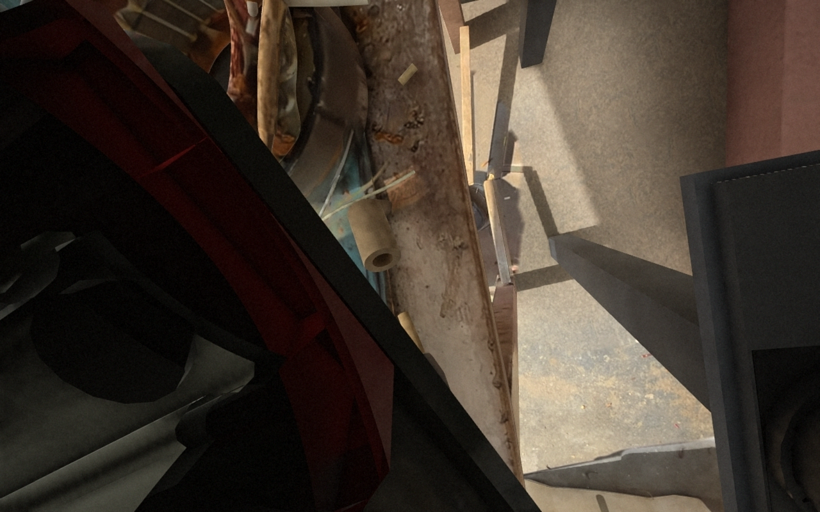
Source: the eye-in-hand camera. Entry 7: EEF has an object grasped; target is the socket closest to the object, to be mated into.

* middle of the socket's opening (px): (382, 260)
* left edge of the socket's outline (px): (372, 264)
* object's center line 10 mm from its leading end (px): (412, 337)
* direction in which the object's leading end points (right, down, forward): [-0.37, -0.82, 0.43]
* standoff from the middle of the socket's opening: 27 mm
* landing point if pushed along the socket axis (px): (383, 260)
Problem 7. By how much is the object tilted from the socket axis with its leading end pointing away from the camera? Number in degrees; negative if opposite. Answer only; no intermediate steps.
-7
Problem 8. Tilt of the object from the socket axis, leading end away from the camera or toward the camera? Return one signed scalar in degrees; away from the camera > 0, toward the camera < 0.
-7
